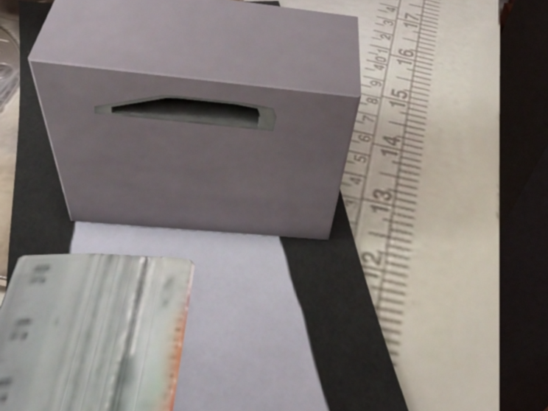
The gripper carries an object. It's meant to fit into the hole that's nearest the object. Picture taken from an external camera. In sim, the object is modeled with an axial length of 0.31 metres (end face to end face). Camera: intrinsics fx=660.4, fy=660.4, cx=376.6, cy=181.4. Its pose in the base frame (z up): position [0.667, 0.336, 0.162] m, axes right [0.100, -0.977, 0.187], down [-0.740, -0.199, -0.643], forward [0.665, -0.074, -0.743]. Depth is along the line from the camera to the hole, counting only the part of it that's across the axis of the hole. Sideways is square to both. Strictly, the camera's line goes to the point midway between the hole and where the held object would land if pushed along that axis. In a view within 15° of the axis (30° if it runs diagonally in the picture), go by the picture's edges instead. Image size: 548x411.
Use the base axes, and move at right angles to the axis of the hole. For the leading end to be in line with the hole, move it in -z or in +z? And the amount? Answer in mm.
9.5 mm -z

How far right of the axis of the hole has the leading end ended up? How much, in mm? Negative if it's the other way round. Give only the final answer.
-8.0

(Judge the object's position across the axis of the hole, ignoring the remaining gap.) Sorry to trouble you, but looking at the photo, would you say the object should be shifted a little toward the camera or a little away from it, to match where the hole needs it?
away

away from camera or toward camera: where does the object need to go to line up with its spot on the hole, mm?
away from camera, 8.1 mm

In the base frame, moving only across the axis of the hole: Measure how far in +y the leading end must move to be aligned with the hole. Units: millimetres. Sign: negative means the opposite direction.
-6.1

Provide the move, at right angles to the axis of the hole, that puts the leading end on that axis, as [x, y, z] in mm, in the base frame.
[0.9, -6.1, -9.5]

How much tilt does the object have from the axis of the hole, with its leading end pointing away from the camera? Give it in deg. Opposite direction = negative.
1

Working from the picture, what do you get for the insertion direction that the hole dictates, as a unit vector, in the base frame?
[0.99, 0.15, 0.00]

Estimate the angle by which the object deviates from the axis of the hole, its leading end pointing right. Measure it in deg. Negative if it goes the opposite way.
0

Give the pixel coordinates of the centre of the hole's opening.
[186, 109]

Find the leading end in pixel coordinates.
[109, 256]

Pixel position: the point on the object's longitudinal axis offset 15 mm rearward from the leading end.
[88, 334]

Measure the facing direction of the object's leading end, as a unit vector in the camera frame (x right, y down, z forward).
[-0.05, -0.76, 0.65]

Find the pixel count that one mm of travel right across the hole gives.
4.5

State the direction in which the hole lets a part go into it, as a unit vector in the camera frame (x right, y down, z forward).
[-0.04, -0.76, 0.65]

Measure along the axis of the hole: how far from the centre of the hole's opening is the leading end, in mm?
47.9 mm

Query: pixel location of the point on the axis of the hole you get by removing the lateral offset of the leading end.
[149, 287]

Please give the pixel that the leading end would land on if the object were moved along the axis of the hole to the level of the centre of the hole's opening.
[156, 75]
